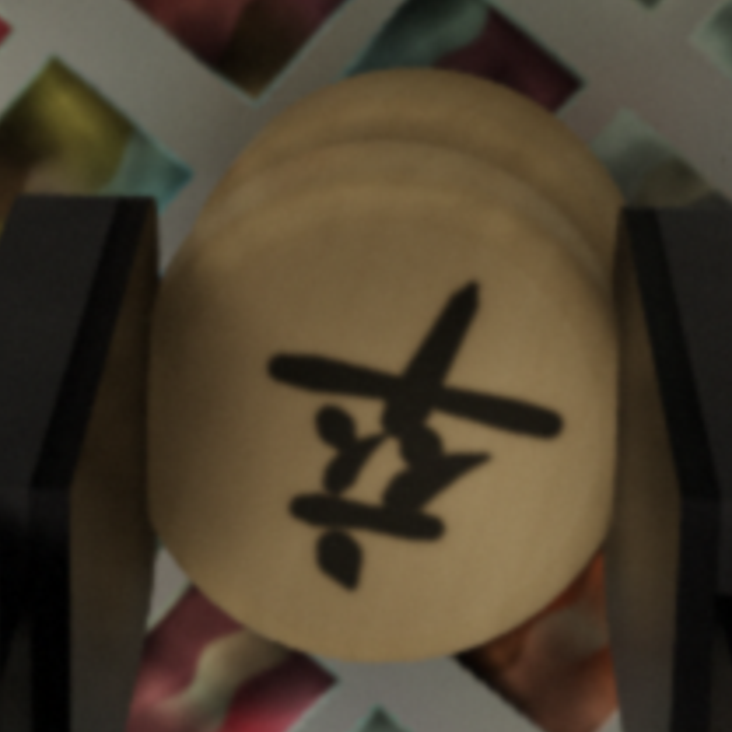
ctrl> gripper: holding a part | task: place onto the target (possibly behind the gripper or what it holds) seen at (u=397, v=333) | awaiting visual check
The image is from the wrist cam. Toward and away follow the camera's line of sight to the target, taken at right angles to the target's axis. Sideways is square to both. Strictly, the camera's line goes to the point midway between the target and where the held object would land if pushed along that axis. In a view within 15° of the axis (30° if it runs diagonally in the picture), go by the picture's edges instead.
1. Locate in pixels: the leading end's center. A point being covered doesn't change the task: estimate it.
[385, 368]
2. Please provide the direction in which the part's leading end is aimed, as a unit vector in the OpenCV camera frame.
[-0.03, -0.18, 0.98]
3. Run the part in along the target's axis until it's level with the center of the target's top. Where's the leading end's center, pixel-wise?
[405, 329]
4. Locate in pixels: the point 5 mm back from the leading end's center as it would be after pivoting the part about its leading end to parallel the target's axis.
[366, 403]
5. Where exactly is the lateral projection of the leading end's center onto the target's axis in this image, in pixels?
[377, 372]
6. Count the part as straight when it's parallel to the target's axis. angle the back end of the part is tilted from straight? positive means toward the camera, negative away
+7°
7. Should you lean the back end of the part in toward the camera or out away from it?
away
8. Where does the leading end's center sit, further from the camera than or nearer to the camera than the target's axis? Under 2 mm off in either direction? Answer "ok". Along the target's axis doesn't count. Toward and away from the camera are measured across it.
ok
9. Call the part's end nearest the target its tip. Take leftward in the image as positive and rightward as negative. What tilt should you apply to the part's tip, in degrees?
-8°
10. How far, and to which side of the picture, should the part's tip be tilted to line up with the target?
8° to the right
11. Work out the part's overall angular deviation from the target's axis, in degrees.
10
